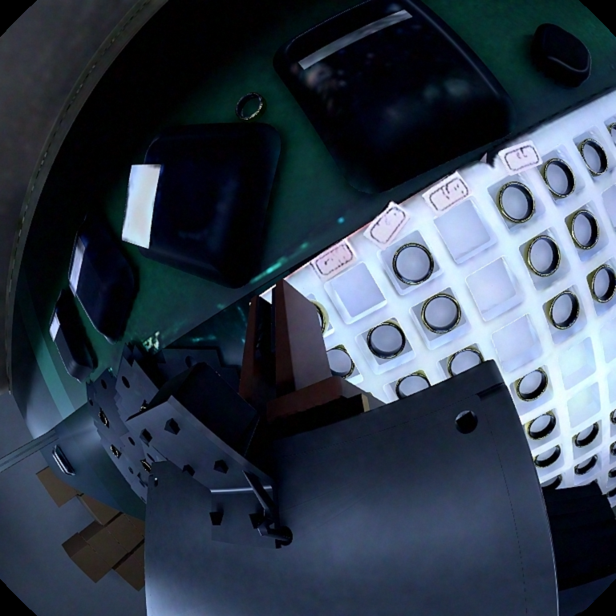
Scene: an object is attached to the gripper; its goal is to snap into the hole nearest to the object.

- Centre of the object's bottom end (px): (309, 319)
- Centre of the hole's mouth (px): (305, 321)
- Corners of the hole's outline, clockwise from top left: (277, 312), (311, 291), (335, 331), (299, 349)
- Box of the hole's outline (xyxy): [277, 291, 335, 349]
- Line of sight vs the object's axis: 25°
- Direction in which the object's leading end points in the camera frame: [0.38, -0.15, 0.91]
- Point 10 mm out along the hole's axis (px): (299, 326)
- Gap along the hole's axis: 14.3 mm
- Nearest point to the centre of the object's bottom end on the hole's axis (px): (296, 328)
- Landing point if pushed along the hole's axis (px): (317, 313)

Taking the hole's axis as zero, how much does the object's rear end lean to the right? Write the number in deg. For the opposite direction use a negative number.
-2

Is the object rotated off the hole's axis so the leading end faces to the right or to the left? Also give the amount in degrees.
2° right

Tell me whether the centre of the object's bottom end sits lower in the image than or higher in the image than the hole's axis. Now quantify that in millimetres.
6.0 mm higher

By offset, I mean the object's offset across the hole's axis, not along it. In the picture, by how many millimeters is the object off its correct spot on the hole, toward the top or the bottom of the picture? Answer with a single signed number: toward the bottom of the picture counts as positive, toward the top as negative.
-6.0 mm

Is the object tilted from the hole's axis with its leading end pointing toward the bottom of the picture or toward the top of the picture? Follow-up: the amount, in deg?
4° down
